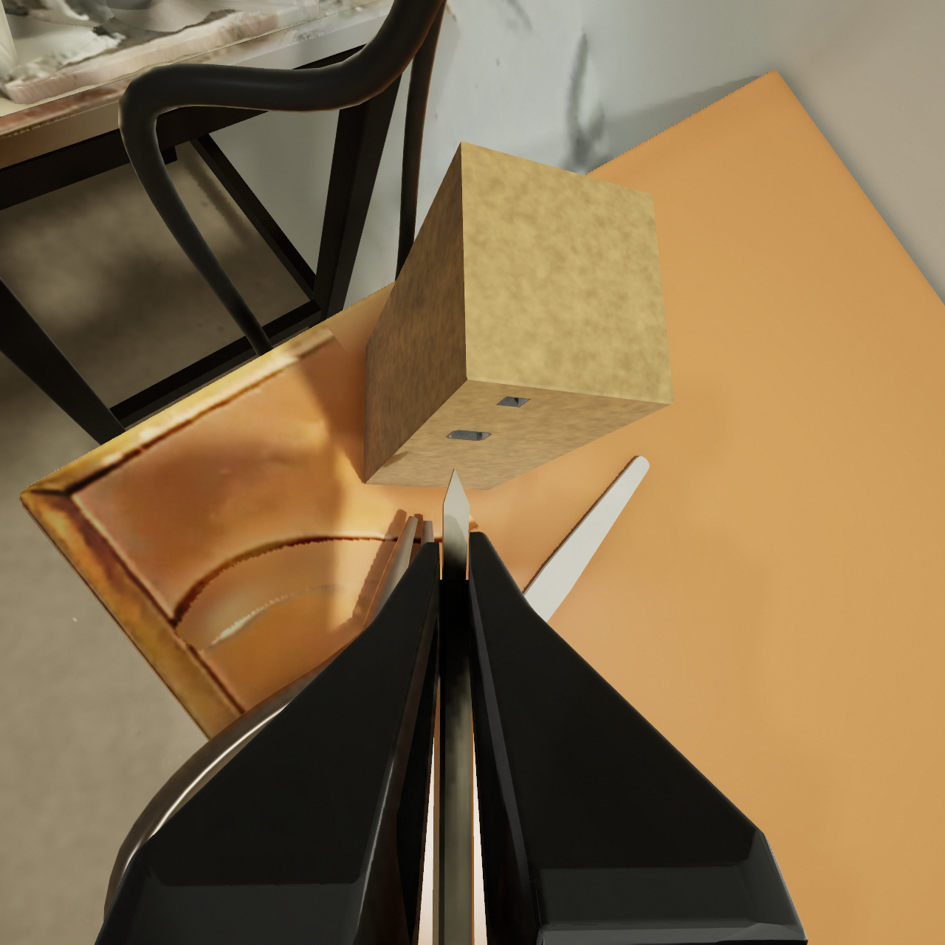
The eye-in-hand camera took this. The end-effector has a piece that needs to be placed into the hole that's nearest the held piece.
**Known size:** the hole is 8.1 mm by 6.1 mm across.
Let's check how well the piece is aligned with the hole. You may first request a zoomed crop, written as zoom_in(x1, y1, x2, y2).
zoom_in(350, 380, 590, 620)
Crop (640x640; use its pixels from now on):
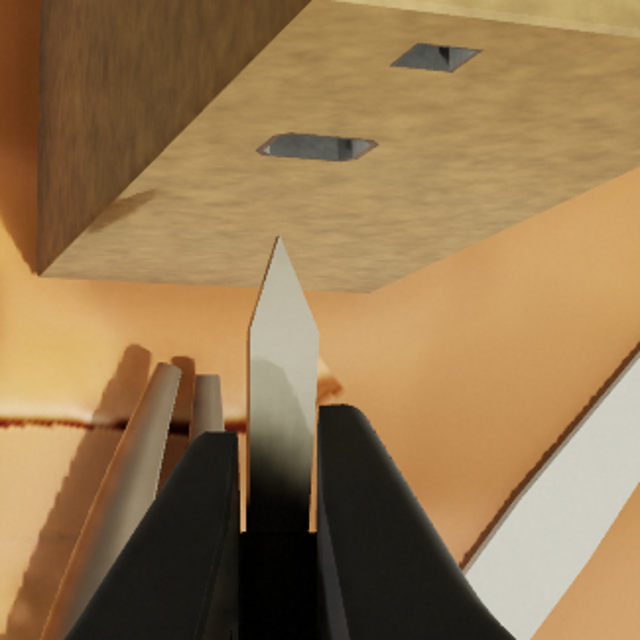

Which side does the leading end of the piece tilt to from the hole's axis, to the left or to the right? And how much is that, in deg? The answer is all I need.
1.1° right

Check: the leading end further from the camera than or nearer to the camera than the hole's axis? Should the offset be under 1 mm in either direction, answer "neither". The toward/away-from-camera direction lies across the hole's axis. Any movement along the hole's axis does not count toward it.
nearer

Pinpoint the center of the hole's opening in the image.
(316, 147)

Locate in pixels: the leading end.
(278, 235)

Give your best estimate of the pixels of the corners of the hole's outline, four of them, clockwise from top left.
(259, 153), (283, 133), (375, 141), (347, 160)

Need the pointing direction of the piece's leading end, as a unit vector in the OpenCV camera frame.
[0.00, -0.97, 0.22]

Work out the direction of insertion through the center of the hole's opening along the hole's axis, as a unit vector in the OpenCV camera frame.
[-0.02, -0.98, 0.22]

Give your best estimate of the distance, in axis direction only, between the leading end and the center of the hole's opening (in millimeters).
8

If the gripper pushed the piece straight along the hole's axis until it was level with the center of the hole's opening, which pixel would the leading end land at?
(277, 141)

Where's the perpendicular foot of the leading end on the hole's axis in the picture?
(319, 240)

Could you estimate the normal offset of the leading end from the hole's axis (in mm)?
4
